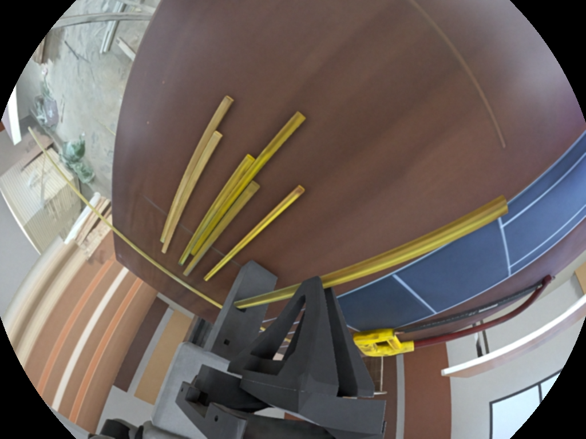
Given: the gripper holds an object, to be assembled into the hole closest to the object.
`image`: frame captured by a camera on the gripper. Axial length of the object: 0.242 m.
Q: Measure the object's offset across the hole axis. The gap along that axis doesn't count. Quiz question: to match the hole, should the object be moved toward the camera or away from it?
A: Away from it

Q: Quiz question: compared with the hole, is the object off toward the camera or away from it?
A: Toward it

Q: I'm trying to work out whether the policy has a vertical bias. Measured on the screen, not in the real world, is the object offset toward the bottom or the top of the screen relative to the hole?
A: Top

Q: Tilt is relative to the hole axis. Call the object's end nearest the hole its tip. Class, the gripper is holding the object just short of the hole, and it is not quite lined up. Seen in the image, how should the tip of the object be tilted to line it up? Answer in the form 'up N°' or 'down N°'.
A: down 5.9°

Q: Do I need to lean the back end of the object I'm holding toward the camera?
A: No.
